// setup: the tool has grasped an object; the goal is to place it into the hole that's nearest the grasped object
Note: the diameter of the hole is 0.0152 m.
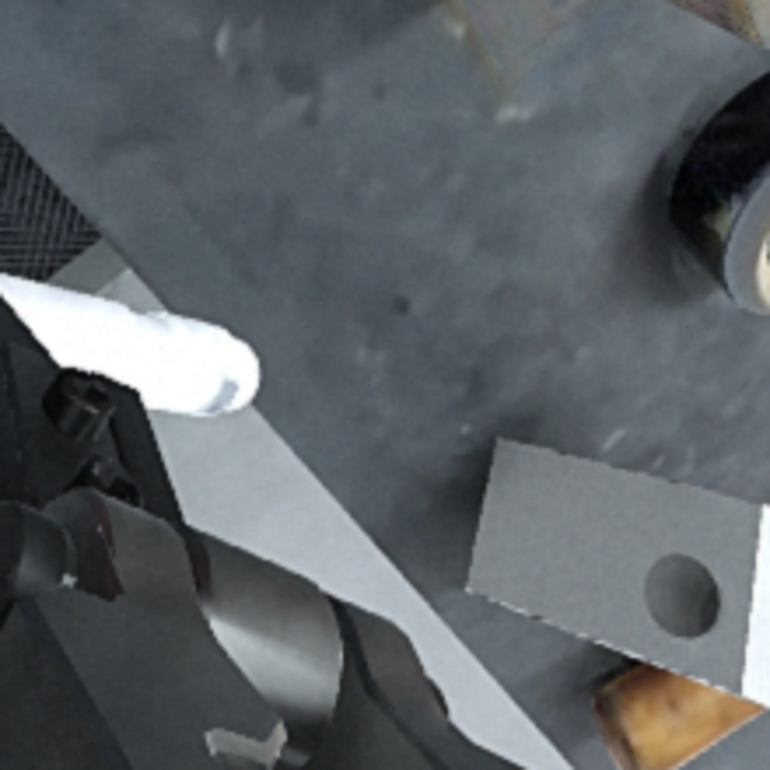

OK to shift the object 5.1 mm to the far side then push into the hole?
No. That move goes the wrong way. Swing the object's back end 8° toward the top of the picture and 11° to the far side, pivoting on its leading end. Shift the object 5.1 mm to the near side. Then push it straight in.
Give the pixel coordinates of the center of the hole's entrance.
(681, 595)
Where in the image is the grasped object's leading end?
(236, 375)
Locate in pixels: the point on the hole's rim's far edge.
(645, 577)
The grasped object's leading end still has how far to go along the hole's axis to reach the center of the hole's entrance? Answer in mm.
129.9 mm
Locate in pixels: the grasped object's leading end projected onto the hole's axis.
(260, 386)
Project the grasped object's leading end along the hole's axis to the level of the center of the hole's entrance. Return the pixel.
(657, 584)
